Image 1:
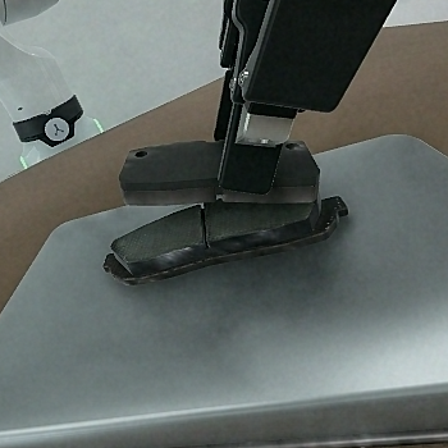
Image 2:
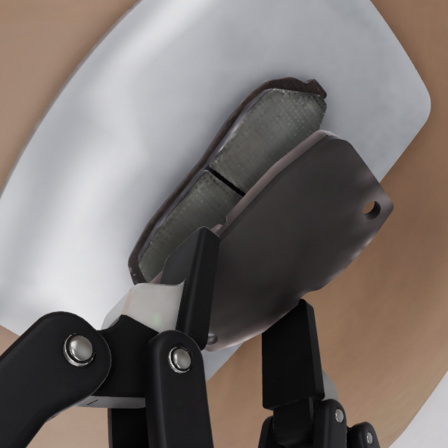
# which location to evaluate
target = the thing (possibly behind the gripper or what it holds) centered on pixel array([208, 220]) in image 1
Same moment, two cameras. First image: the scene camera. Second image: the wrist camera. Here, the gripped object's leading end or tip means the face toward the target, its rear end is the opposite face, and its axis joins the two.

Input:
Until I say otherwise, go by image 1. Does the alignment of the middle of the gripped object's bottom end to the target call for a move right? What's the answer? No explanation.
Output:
no
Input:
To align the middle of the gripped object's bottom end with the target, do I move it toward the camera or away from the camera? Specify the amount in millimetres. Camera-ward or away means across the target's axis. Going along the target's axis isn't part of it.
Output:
5.7 mm toward
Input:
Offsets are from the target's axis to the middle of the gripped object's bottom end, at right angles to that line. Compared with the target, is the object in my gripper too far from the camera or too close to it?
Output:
It's too far from the camera.
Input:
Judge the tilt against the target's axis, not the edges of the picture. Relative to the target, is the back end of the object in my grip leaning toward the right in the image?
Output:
Yes
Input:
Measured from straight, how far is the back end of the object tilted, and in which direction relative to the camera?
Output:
5°, toward the camera
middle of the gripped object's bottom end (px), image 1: (215, 189)
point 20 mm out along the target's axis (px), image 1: (195, 185)
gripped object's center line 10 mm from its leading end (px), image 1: (214, 171)
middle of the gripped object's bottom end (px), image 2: (247, 234)
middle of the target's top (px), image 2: (236, 199)
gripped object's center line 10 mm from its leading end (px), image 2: (251, 250)
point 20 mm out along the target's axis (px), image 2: (255, 215)
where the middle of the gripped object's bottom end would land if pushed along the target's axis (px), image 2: (237, 224)
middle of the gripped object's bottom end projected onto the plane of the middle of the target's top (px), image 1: (222, 208)
